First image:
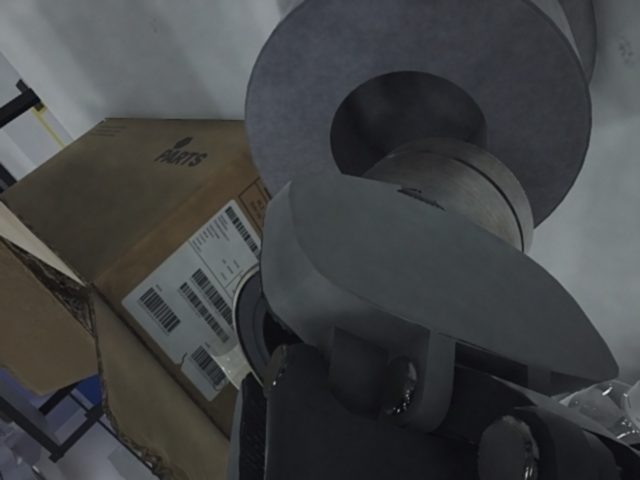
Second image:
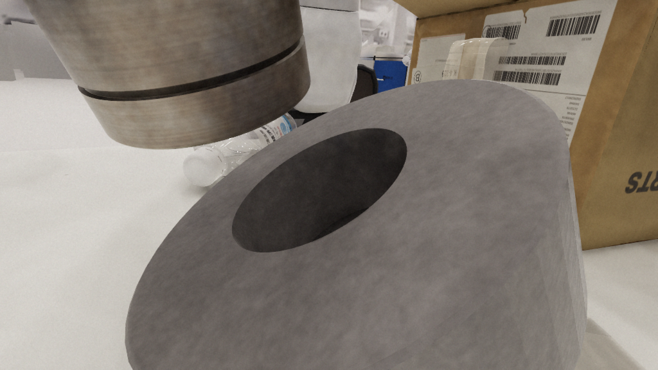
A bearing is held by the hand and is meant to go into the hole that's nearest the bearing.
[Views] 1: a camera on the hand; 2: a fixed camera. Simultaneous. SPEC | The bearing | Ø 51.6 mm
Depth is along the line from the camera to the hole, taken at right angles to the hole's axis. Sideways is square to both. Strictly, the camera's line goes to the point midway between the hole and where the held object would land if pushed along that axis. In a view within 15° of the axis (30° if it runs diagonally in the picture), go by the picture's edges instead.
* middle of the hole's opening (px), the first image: (407, 145)
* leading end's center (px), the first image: (445, 218)
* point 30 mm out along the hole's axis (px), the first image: (399, 198)
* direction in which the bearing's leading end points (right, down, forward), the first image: [0.52, -0.47, 0.71]
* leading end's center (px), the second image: (213, 95)
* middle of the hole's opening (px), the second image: (314, 180)
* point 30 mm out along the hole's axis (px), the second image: (256, 81)
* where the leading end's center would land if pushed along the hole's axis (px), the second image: (274, 188)
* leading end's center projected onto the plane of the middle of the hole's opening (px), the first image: (448, 161)
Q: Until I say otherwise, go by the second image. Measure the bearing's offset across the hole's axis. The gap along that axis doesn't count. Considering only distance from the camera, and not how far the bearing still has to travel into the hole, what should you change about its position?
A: Move it closer to the camera
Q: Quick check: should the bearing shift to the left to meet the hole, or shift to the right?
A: It should shift to the right.
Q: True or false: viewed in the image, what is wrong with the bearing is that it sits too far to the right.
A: False
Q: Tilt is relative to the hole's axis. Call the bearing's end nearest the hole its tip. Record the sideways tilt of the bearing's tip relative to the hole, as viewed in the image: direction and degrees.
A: Left, 15.1°
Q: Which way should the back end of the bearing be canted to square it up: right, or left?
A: It should be canted left.
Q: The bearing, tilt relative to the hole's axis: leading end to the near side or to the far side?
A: far side
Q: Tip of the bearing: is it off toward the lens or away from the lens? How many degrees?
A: Away from the lens, 16.1°
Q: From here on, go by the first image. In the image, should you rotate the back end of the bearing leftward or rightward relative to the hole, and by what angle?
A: Rightward, 20.2°
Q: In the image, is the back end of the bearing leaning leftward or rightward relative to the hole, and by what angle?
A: Leftward, 20.2°
